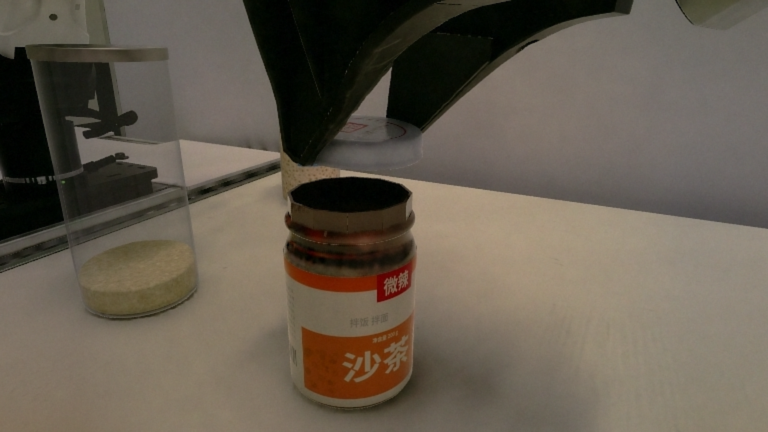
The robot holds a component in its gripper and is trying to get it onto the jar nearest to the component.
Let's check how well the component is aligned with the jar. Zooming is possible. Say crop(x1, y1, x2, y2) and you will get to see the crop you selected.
crop(200, 80, 430, 310)
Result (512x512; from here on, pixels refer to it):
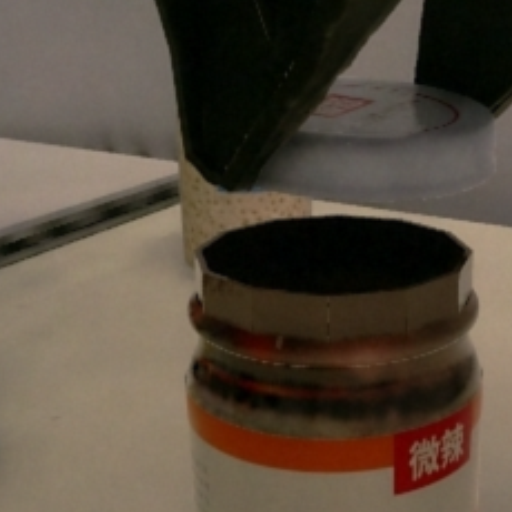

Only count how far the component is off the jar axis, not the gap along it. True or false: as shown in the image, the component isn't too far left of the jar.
True

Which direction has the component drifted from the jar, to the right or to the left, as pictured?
It has drifted to the right.

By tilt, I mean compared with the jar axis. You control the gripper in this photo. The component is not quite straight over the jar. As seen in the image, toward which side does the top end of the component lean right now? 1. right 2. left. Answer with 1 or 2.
1

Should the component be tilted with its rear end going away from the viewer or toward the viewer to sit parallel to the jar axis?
Away

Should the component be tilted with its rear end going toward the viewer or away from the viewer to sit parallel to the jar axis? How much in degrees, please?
Away, 3.0°

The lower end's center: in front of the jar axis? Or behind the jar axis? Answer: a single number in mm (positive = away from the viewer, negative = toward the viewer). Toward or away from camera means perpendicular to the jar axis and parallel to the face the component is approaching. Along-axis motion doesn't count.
19.7

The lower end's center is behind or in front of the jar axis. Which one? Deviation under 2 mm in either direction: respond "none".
Behind
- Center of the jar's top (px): (334,250)
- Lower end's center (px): (349,157)
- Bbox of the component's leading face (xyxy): [199, 121, 495, 202]
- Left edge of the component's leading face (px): (200,150)
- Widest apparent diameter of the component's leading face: 296 px
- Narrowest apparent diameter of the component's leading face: 79 px
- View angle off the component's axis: 74.8°
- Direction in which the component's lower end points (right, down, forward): [-0.07, 0.92, 0.38]
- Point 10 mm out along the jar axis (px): (333,201)
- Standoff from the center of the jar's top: 14.6 mm
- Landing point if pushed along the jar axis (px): (349,223)
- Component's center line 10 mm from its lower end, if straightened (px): (348,110)
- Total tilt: 4.2°
